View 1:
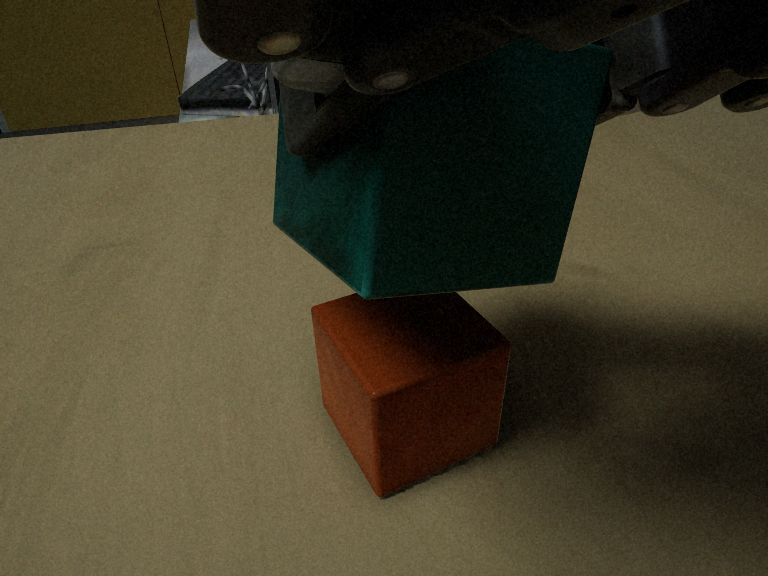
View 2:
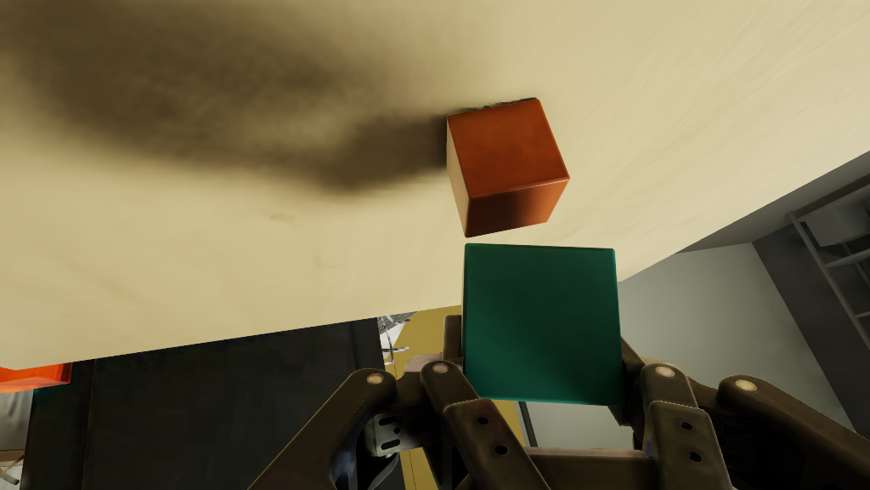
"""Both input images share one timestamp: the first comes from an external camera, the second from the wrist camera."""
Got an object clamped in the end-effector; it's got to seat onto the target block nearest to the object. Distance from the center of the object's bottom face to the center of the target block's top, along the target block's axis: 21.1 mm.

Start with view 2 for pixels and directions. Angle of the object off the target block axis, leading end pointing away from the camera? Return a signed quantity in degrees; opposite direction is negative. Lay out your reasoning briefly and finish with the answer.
If it were straight, the object would be seen about 74° from end-on
It's seen about 78° from end-on
Its rear end leans 78 - 74 = 4° farther from the camera, so its leading end points closer to the camera
Answer: -4

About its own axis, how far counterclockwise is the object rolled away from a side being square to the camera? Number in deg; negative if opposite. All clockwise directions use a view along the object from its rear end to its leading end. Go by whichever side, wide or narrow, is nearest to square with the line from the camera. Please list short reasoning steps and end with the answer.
Across its leading end, its midline runs from (463, 256) to (593, 262)
Square to the camera, that would run from (463, 259) to (595, 259)
So it's rolled about 10° clockwise
Answer: -10

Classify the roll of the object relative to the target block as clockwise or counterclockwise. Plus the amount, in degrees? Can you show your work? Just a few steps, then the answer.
Across its leading end, its midline runs from (463, 256) to (593, 262)
Matched to the target block, that would run from (463, 256) to (592, 262)
So it's rolled about 2° counterclockwise
Answer: counterclockwise, 2 deg

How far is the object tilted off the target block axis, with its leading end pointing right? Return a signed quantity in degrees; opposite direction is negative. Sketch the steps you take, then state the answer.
Leading end at (527, 259)
50 mm back along its center line: (527, 393)
If it were straight, that would be at (568, 391)
The difference has a component of 40.2 px left
At about 2.84 px/mm, that's 40.2 / 2.84 = 14.2 mm
Its rear end leans asin(14.2 / 50) = 16° that way, so its leading end points right
Answer: +16
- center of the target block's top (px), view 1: (406, 322)
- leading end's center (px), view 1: (406, 253)
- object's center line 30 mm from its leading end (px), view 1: (427, 125)
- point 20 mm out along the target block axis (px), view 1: (406, 257)
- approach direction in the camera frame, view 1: [0.02, 0.82, 0.57]
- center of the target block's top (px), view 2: (513, 212)
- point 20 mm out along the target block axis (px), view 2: (527, 256)
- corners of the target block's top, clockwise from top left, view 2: (469, 198), (573, 178), (548, 223), (464, 239)
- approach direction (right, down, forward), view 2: [-0.20, -0.91, 0.37]
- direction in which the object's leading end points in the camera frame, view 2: [0.05, -0.97, 0.24]
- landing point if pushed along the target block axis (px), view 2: (512, 212)
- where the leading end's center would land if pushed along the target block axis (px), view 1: (406, 322)
